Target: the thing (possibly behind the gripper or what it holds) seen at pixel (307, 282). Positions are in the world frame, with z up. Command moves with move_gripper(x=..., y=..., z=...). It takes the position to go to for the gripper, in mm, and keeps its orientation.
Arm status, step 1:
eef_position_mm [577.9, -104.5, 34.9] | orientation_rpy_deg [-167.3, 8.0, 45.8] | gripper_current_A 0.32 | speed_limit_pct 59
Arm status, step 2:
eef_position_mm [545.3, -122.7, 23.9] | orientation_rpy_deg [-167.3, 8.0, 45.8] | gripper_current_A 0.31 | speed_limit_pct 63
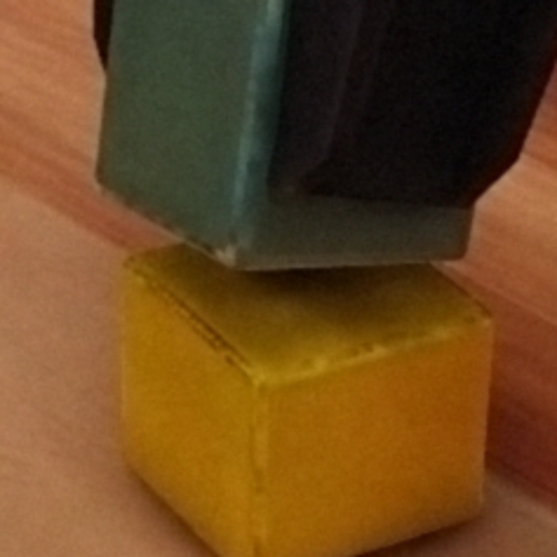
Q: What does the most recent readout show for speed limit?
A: 63%
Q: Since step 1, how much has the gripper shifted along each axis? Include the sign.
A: [-32.6, -18.2, -11.0]
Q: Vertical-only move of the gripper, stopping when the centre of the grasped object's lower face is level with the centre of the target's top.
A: move_gripper(x=545.3, y=-122.7, z=17.6)
